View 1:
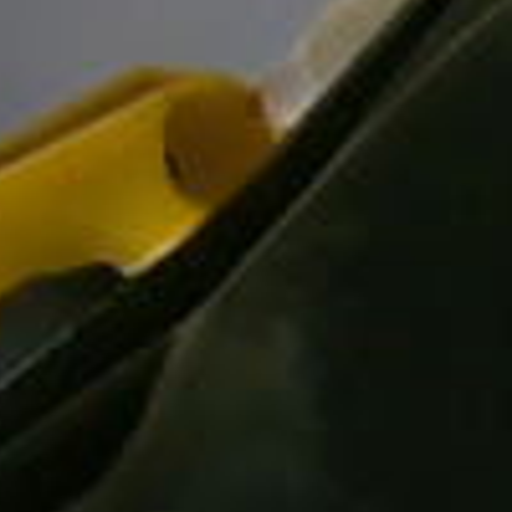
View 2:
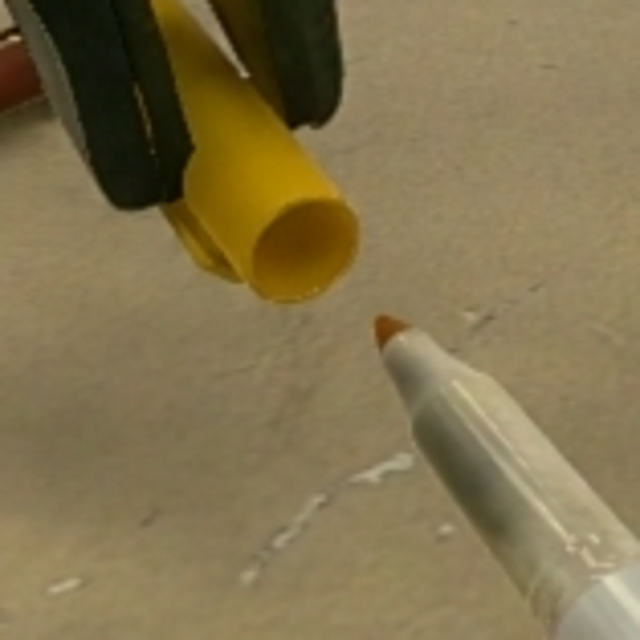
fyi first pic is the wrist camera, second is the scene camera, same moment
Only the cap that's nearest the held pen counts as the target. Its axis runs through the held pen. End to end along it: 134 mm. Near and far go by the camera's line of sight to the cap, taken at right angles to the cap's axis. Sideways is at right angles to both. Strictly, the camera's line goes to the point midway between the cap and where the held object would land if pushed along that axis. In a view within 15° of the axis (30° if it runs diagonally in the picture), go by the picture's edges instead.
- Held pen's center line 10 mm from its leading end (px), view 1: [331, 73]
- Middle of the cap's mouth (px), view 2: [303, 250]
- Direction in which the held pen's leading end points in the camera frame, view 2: [-0.40, -0.46, 0.79]
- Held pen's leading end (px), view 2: [379, 319]
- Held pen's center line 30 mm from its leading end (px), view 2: [579, 571]
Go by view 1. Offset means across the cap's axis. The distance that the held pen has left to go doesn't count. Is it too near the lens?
Yes
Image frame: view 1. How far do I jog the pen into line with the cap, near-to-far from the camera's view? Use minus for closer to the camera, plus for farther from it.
+2.8 mm
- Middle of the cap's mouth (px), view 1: [219, 146]
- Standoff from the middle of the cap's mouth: 9.2 mm
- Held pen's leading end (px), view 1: [250, 114]
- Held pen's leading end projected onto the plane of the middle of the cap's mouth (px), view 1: [182, 148]
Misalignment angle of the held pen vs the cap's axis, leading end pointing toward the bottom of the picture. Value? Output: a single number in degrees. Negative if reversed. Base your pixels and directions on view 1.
-0.2
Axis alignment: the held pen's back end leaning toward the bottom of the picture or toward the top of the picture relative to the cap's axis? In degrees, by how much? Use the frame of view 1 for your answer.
Down, 0.2°
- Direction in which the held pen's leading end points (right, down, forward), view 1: [-0.58, 0.34, 0.74]
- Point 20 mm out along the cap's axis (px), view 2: [413, 393]
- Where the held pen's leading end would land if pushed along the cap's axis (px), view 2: [331, 258]
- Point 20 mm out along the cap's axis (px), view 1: [375, 67]
